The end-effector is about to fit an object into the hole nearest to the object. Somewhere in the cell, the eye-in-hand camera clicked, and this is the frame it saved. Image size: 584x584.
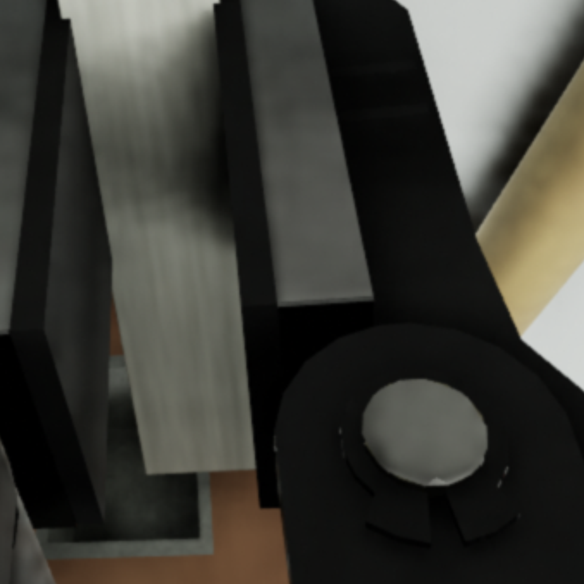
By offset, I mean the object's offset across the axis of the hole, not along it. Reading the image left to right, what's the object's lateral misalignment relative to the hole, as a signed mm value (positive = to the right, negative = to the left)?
+9 mm
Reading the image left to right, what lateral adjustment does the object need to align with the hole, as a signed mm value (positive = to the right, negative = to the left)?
-9 mm
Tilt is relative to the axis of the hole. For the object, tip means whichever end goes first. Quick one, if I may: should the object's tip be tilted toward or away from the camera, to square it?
Away
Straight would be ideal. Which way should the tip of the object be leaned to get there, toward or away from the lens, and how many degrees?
Away from the lens, 12.9°
